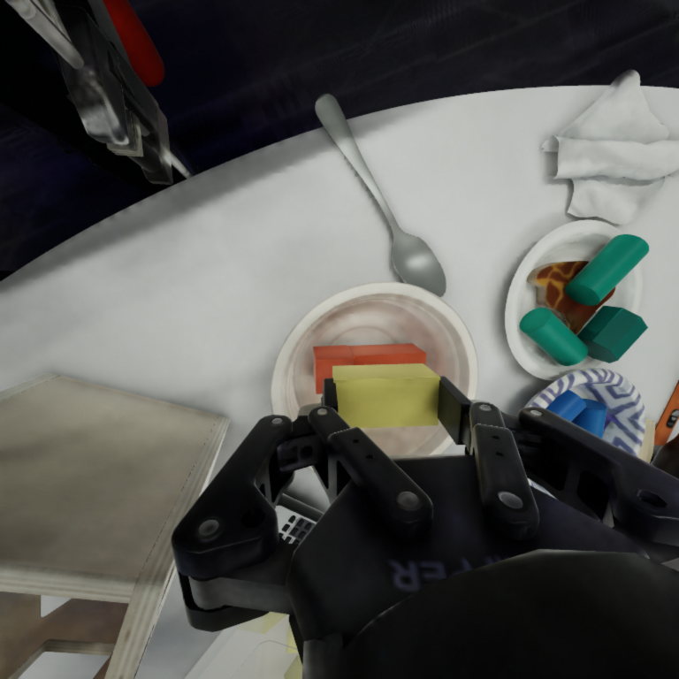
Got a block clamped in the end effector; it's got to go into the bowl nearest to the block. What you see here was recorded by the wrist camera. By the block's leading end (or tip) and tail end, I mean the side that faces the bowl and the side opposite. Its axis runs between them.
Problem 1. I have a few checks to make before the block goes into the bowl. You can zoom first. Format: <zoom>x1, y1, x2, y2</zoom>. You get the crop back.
<zoom>230, 170, 620, 560</zoom>
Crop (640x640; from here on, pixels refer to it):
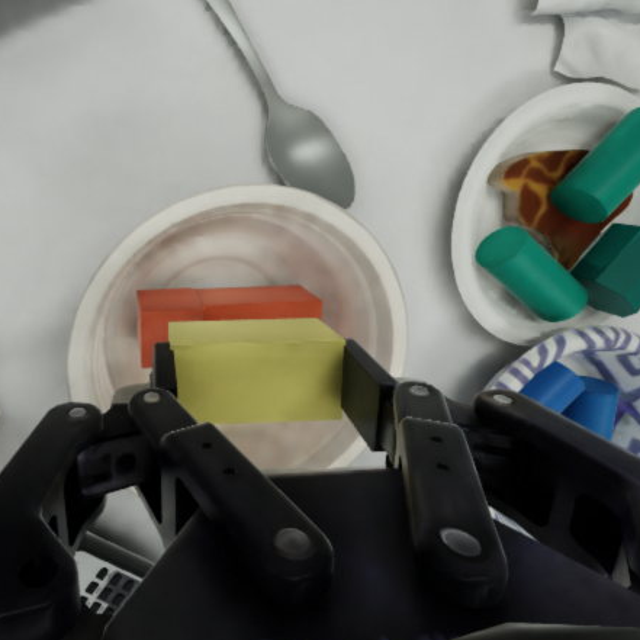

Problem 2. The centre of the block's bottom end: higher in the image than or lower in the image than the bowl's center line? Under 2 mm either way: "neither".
higher

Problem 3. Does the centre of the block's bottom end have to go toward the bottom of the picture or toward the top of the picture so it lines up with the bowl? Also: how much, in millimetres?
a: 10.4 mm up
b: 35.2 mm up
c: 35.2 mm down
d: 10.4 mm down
d

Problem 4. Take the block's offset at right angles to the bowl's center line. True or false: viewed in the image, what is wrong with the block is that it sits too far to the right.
False

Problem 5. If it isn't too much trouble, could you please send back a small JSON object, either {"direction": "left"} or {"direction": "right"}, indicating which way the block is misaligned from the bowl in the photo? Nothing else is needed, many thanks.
{"direction": "left"}

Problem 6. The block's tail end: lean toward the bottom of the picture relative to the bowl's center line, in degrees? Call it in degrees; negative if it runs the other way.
-2

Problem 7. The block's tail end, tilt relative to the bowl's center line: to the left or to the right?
left

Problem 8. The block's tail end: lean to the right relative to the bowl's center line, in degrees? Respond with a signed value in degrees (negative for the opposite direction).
-7

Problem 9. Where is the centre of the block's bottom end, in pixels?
[242, 354]

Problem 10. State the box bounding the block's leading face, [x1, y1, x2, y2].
[168, 317, 317, 391]

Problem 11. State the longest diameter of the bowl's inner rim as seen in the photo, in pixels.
319 px

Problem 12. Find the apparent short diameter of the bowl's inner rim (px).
285 px

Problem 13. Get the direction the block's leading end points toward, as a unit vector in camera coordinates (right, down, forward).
[-0.05, -0.18, 0.98]

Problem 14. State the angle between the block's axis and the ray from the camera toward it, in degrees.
22°

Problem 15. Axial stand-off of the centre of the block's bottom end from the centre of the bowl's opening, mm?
14.3 mm

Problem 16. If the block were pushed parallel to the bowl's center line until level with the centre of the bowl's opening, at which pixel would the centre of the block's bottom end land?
[232, 342]

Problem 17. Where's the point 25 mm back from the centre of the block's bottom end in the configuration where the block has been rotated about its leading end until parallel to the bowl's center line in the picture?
[264, 380]
